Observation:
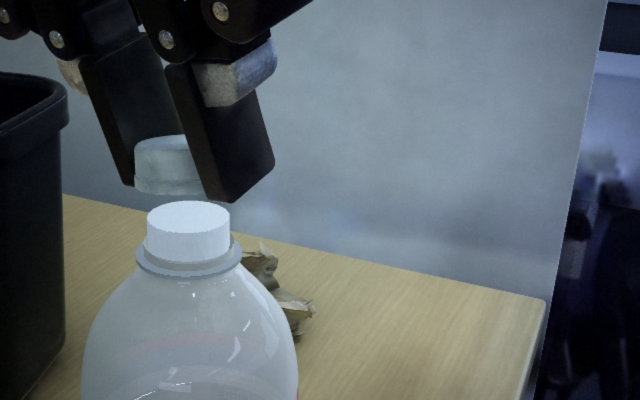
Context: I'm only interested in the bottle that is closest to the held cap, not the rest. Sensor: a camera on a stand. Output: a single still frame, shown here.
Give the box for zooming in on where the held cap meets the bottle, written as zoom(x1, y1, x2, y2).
zoom(100, 70, 290, 260)
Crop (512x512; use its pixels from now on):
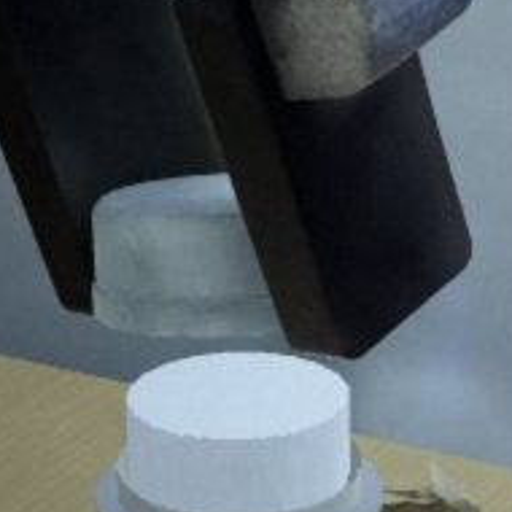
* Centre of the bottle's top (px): x=239, y=392
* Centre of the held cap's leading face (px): x=238, y=305
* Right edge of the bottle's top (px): x=350, y=390
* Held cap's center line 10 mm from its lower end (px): x=232, y=207
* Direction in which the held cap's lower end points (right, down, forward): [0.02, 0.97, 0.24]
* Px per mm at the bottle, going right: 10.1
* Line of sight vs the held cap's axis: 78 deg
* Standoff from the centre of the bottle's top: 9 mm
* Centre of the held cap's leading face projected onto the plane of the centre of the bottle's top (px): x=239, y=385
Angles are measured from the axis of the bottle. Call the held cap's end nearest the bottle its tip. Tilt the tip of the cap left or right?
Left
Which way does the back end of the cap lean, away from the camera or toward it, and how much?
Away from the camera, 9 degrees.
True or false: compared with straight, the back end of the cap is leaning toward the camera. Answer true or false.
false
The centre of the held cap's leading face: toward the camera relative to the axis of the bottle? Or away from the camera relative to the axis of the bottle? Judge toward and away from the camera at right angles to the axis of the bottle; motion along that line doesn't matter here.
Away
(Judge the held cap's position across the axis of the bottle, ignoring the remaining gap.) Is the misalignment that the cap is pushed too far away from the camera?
Yes
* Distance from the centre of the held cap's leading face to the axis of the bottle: 2 mm
